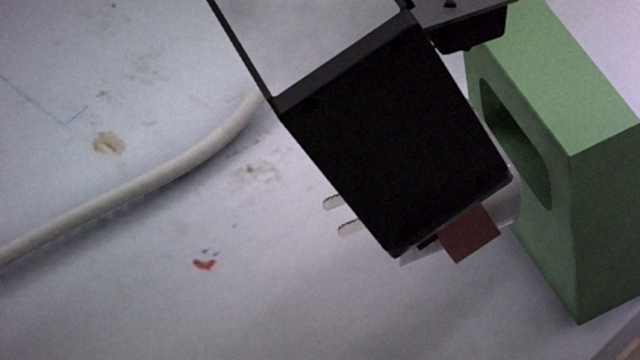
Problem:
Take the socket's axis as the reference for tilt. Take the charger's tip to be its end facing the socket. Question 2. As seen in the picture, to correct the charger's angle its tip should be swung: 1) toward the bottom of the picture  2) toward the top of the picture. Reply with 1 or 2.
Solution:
2
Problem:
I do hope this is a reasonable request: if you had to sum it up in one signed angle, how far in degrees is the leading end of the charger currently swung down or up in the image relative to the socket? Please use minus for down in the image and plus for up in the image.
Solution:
-4°
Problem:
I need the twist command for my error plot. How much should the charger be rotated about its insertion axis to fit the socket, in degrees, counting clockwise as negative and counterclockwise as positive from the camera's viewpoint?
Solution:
2°
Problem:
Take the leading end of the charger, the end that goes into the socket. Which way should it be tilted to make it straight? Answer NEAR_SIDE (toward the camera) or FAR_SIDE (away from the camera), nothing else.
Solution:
NEAR_SIDE
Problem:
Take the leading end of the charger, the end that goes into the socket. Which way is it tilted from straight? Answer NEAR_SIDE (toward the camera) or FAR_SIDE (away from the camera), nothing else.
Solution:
FAR_SIDE
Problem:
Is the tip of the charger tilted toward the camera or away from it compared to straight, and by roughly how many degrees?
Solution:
Away from the camera, 4°
